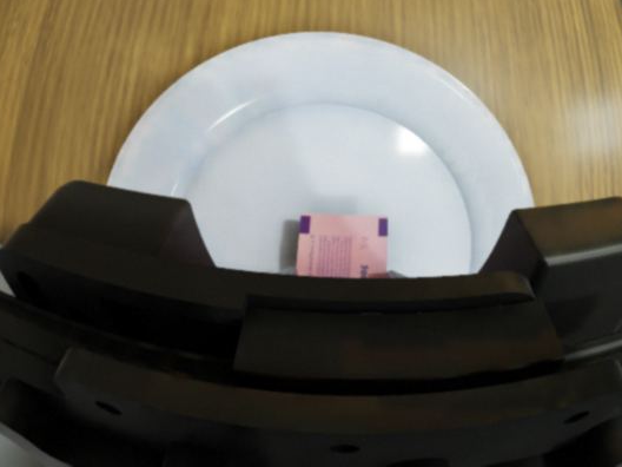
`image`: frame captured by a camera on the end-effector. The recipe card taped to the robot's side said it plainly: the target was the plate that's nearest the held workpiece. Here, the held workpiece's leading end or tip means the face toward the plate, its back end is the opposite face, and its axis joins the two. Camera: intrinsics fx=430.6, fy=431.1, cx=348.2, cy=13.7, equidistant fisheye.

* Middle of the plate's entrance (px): (332, 252)
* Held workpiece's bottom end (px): (341, 291)
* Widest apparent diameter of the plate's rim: 401 px
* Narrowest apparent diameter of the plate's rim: 384 px
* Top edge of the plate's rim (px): (334, 51)
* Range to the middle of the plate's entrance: 17.7 cm
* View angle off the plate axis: 11 degrees
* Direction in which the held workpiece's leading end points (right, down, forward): [-0.02, 0.42, 0.91]
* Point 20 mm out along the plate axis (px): (341, 259)
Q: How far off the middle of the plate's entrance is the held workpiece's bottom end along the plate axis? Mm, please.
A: Can't tell exactly from nearly end-on: about 0 to 19 mm. A look from the side would help.
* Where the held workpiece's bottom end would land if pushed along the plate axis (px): (337, 287)
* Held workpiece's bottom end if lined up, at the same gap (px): (335, 255)
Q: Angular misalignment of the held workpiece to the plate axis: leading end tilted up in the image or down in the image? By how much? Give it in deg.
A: 0 degrees
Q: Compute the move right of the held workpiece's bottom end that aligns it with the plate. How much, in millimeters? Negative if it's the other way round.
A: -2.0
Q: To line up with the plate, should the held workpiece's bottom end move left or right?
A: Left
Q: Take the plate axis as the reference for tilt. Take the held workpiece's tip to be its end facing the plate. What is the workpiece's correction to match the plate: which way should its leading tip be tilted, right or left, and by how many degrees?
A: Left, 9 degrees
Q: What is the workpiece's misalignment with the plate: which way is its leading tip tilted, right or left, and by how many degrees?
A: Right, 9 degrees
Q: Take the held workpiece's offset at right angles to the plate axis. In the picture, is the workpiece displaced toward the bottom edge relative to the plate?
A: Yes
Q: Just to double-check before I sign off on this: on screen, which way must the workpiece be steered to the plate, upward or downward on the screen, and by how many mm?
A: Upward, 14.7 mm
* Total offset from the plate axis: 14.8 mm
